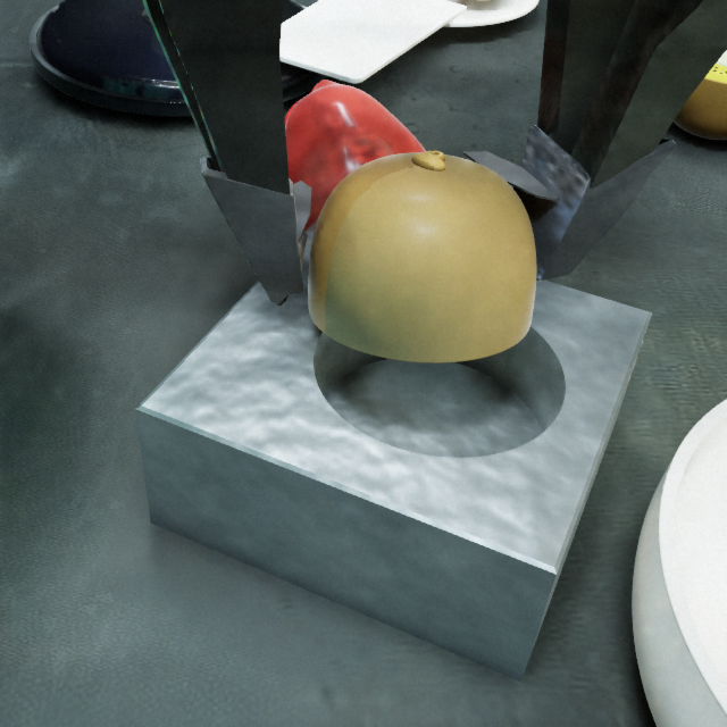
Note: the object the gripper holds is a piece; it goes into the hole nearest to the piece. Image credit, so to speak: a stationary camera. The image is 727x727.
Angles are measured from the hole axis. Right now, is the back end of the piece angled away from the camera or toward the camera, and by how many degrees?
Away from the camera, 11 degrees
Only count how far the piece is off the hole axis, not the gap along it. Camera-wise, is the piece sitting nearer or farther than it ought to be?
farther
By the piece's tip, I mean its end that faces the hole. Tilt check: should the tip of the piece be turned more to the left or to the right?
left
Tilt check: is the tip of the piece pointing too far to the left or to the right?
right
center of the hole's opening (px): [440, 365]
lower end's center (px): [420, 311]
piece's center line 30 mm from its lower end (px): [429, 172]
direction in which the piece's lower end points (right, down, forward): [-0.03, 0.87, 0.50]
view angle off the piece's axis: 64 degrees
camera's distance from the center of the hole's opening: 19.4 cm
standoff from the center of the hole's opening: 7 mm
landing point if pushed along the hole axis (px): [417, 335]
